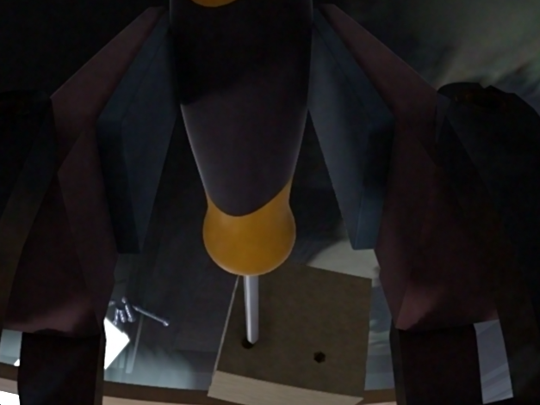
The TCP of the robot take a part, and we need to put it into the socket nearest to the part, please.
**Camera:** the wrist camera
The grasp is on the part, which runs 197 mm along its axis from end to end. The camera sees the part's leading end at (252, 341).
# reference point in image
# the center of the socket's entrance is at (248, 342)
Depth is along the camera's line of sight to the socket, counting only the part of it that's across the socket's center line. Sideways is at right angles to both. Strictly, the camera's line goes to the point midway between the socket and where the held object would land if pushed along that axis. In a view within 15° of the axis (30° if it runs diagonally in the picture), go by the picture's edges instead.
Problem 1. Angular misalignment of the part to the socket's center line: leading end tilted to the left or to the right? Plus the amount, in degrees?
Right, 9 deg
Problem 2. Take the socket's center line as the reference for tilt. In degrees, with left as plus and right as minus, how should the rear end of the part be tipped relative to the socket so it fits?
-9°
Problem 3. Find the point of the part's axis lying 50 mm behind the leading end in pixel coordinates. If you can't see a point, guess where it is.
(251, 295)
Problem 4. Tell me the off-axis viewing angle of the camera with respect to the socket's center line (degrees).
22 deg
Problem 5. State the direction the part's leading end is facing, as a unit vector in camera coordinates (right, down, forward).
[0.03, 0.75, 0.66]
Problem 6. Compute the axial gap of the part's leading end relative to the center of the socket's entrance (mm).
2 mm
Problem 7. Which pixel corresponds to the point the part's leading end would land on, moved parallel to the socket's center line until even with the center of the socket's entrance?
(252, 343)
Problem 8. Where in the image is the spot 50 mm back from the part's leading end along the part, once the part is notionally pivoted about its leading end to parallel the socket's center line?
(273, 298)
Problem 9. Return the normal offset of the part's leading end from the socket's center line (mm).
2 mm
